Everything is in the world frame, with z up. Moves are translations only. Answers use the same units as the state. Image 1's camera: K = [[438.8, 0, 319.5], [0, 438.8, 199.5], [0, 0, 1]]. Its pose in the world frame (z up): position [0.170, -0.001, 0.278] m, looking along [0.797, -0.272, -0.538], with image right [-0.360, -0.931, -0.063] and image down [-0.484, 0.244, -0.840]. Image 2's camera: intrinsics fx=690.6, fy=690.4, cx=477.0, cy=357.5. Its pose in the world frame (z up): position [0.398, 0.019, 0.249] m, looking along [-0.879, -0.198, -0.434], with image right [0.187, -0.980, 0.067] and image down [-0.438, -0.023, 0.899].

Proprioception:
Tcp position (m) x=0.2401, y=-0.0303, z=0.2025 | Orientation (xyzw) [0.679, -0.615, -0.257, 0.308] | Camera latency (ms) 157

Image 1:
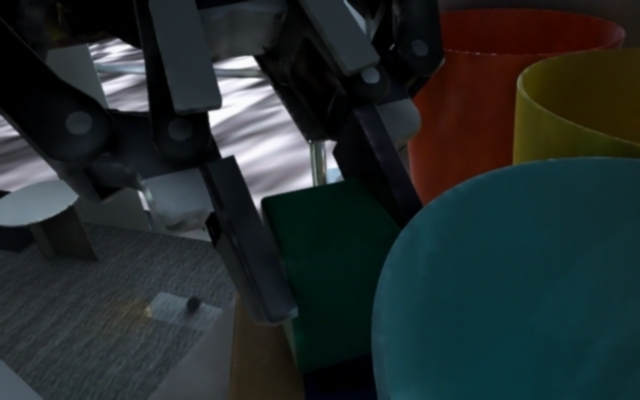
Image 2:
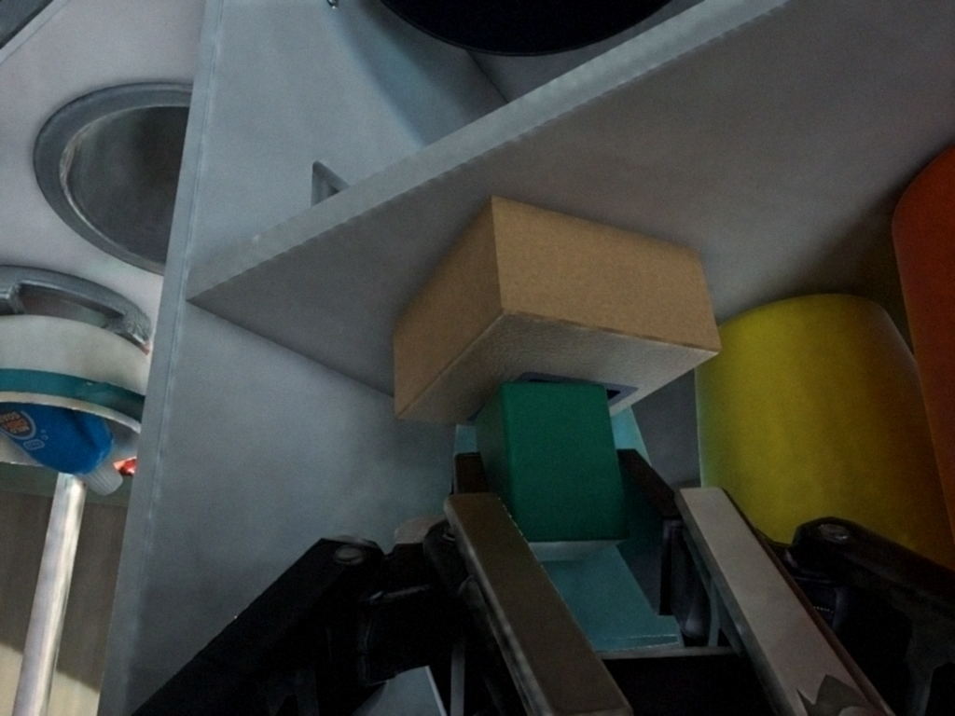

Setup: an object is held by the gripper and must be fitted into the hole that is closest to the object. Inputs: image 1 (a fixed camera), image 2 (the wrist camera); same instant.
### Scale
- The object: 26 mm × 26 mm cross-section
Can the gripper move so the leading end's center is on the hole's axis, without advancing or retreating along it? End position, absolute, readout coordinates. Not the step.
x=0.2327, y=-0.0361, z=0.2025

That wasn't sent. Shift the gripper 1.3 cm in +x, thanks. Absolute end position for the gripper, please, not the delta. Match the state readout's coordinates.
x=0.2531, y=-0.0303, z=0.2025
